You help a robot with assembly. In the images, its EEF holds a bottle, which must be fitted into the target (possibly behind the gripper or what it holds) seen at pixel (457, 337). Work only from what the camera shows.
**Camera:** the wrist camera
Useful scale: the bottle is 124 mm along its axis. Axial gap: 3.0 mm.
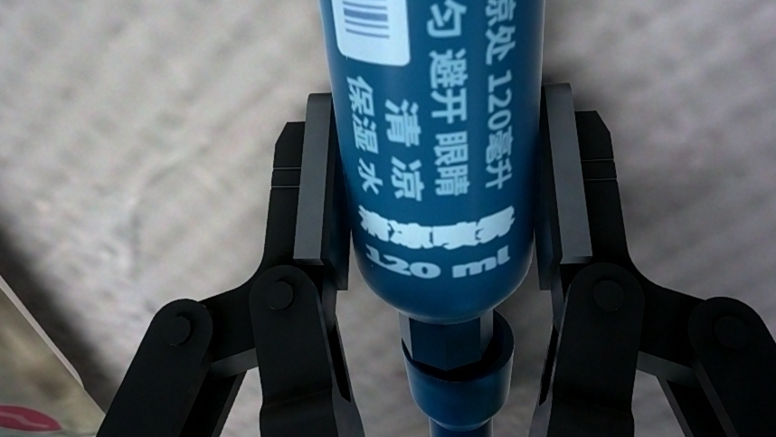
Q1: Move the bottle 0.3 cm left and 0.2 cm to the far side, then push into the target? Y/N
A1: No. That move goes the wrong way. Move the bottle 0.3 cm right and 0.2 cm to the far side. Then guide it straight in.
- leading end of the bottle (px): (446, 335)
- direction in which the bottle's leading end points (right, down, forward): [0.10, 0.83, 0.54]
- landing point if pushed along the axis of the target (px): (446, 344)
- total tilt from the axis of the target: 0.4 deg
